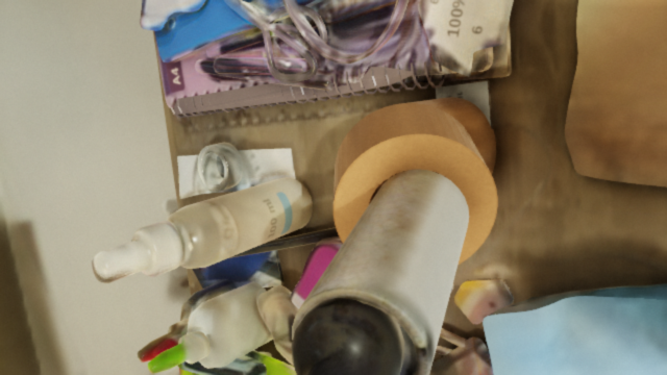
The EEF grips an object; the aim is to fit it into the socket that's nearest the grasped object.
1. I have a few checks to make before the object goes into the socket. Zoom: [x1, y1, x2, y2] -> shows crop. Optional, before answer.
[300, 55, 620, 375]
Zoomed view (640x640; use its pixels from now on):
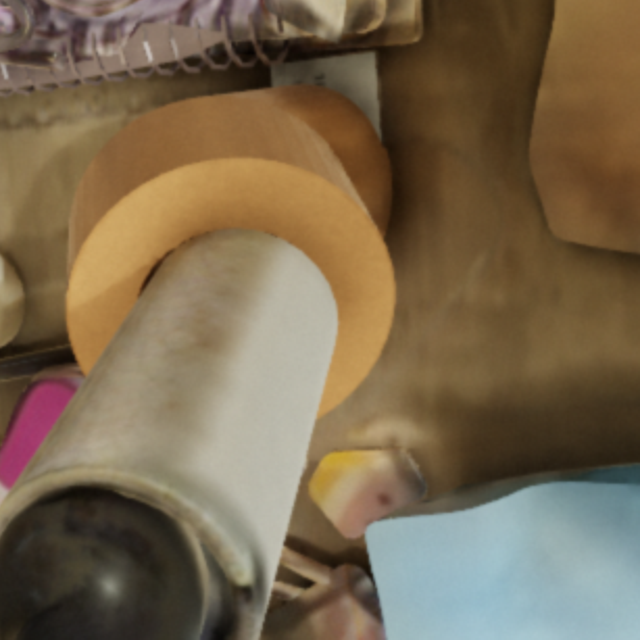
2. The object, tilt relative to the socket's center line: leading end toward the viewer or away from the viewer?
Away
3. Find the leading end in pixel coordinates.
(241, 315)
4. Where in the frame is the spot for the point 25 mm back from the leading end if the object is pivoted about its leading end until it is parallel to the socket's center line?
(256, 377)
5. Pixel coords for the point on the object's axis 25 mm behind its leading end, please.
(220, 366)
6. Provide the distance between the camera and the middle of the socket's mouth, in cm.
25.1 cm
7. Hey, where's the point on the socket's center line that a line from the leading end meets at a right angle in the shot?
(233, 329)
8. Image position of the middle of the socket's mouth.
(229, 312)
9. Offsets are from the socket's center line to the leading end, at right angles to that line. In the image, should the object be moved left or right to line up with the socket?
Left
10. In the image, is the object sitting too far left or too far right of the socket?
Right
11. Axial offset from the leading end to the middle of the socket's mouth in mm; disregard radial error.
7.9 mm
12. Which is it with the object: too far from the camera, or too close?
Too close to the camera, 3.2 mm.
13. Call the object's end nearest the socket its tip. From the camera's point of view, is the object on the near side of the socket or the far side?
The near side.
